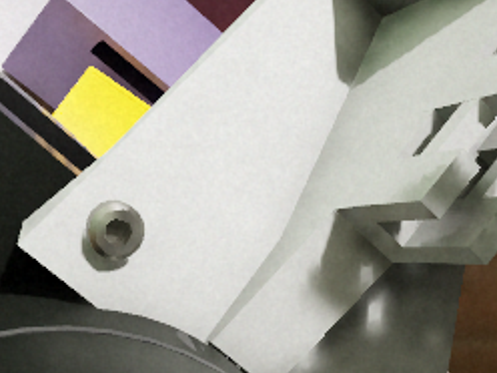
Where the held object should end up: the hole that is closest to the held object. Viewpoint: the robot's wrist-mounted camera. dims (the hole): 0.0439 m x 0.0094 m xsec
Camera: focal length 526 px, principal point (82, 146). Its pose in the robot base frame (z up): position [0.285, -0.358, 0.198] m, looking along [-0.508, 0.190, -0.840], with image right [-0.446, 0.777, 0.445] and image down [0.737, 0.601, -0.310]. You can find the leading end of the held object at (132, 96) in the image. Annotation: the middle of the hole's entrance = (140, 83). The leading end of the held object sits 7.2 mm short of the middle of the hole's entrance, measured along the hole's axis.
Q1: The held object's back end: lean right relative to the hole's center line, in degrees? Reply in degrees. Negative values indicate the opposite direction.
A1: -3

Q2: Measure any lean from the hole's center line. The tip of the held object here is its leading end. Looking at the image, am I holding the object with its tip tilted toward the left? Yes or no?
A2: No

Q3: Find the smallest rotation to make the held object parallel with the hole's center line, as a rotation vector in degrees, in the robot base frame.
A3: [0, -1, 3]

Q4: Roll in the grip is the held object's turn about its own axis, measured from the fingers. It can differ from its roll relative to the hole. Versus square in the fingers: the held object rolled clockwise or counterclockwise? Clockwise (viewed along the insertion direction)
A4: Counterclockwise

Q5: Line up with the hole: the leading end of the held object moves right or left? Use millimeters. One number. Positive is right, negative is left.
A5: 0

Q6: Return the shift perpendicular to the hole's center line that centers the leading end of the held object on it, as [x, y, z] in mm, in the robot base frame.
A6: [0.0, 0.0, 0.3]

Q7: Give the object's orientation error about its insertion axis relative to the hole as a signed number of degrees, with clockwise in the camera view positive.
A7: -12°

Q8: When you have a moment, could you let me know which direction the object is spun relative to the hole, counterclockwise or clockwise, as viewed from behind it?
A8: Counterclockwise

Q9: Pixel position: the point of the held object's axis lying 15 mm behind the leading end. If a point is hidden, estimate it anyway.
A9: (113, 125)

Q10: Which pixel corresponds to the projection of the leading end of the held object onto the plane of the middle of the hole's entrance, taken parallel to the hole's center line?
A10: (140, 83)
